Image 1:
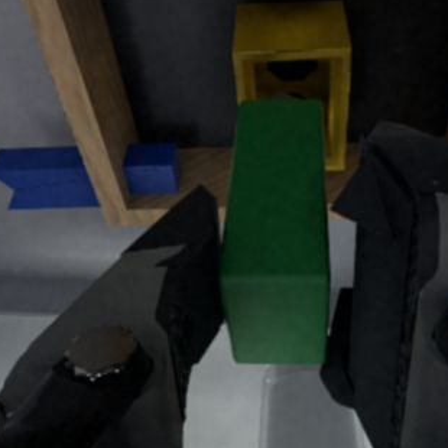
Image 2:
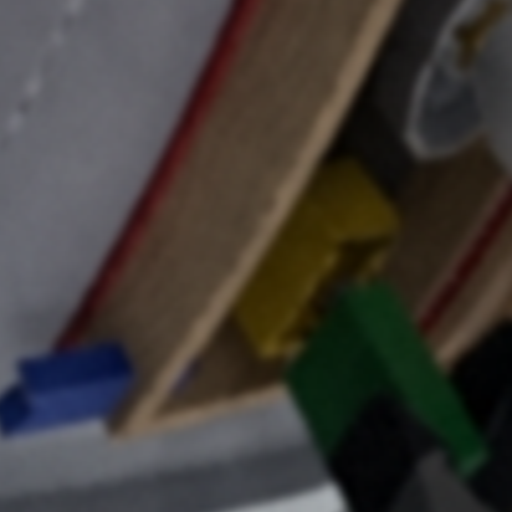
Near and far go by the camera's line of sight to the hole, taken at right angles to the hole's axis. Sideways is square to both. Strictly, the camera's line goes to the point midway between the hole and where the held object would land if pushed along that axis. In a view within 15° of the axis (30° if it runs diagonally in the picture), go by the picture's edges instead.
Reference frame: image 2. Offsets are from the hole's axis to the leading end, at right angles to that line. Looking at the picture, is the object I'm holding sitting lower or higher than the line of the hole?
lower

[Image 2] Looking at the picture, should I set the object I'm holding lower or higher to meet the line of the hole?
higher

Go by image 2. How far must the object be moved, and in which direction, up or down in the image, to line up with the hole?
3.3 mm up

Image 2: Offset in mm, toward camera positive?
1.1 mm
